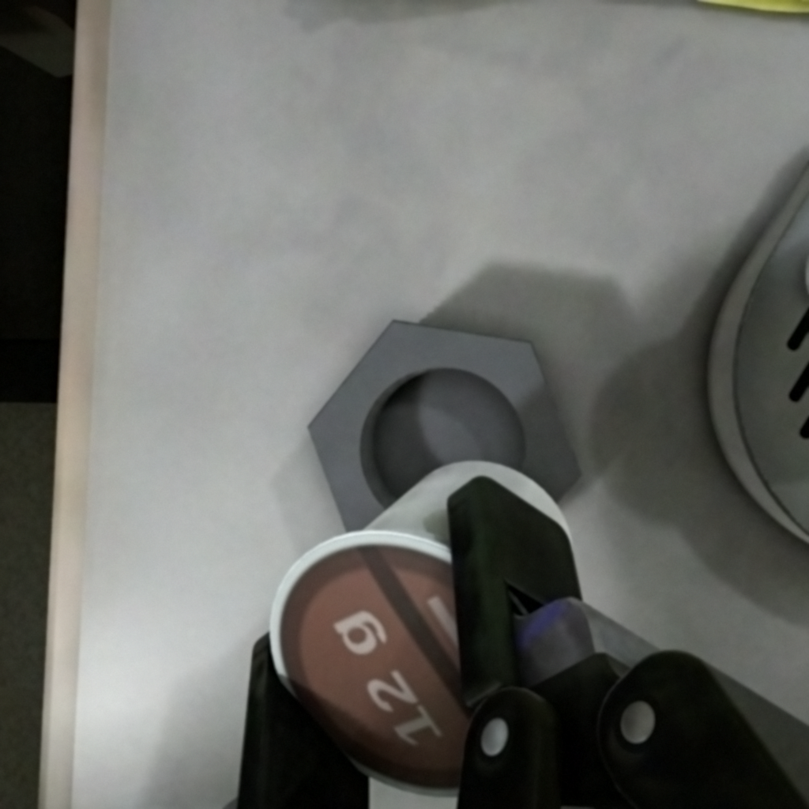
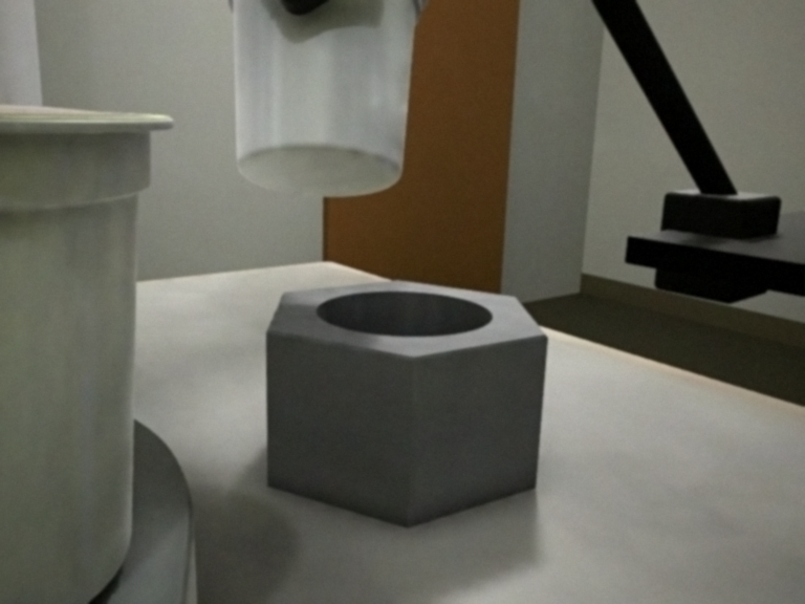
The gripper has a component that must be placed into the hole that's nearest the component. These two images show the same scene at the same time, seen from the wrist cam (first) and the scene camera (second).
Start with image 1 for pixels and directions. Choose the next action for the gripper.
Swing the component's back end 14° right and 17° toward the top of the picture, pivoting on its leading end. Move the component 11.7 mm left and 16.3 mm toward the top of the picture. Then slide it straight in.
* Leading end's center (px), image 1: (485, 541)
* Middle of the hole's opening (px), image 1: (441, 450)
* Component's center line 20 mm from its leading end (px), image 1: (454, 590)
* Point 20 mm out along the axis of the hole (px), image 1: (433, 457)
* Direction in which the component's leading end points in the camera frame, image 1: [0.37, -0.31, 0.88]
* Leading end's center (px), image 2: (320, 175)
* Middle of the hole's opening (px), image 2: (404, 311)
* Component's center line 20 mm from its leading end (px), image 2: (322, 89)
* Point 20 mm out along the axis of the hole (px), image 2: (407, 223)
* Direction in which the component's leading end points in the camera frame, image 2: [-0.02, 0.99, -0.15]
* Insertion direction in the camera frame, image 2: [-0.03, 0.97, 0.24]
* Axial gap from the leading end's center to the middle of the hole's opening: 29.3 mm
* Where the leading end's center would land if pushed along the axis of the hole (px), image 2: (319, 304)
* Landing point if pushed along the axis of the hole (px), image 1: (490, 519)
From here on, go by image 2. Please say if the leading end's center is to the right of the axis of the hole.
No
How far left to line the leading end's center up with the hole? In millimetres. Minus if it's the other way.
-19.4
